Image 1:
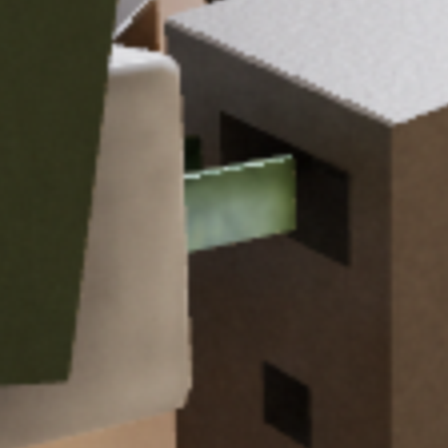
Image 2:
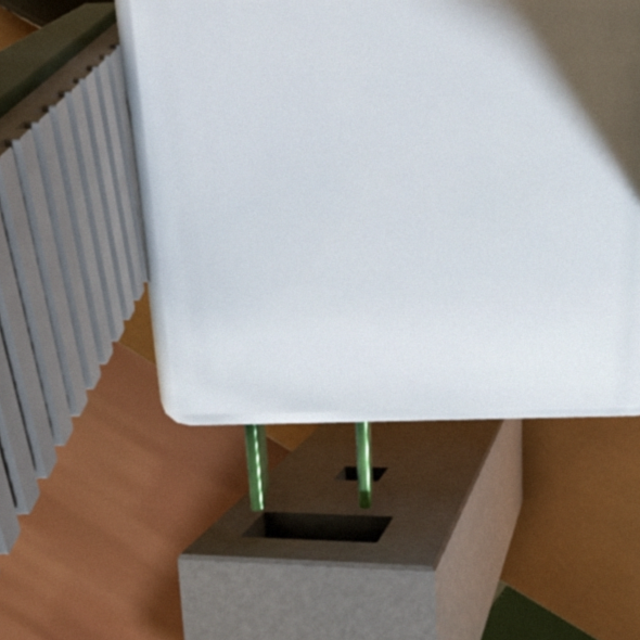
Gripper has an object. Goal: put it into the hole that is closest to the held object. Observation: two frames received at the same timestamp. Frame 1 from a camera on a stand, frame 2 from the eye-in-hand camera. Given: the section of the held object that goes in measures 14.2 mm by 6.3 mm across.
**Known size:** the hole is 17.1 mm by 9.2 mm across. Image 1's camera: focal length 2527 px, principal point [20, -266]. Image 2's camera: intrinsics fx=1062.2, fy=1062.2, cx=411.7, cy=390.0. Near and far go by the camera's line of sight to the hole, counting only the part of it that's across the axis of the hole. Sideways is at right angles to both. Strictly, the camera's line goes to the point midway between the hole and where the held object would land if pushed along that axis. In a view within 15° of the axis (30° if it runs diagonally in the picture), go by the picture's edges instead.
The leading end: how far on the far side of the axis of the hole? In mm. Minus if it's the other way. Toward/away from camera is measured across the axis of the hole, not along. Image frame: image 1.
-0.9
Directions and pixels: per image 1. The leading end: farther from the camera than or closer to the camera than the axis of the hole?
closer
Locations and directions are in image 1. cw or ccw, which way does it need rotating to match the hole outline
cw
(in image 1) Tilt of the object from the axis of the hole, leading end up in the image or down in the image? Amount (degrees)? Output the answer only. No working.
8° down
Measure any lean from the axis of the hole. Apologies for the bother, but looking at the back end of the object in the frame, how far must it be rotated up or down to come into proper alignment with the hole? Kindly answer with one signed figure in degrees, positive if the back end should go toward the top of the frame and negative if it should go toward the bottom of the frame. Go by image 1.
-8°
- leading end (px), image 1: [244, 180]
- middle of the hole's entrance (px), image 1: [283, 187]
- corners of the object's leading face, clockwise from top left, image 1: [192, 133], [296, 157], [298, 230], [195, 203]
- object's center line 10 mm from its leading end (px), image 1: [152, 198]
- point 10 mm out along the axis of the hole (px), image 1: [195, 221]
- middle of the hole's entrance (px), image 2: [318, 526]
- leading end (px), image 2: [313, 498]
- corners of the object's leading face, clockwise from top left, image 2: [257, 488], [373, 485], [371, 509], [251, 512]
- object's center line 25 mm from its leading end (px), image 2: [301, 298]
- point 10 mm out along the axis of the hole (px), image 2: [314, 448]
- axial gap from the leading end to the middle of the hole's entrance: 4.3 mm
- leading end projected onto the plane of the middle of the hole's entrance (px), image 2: [315, 532]
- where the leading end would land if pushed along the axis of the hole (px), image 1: [281, 166]
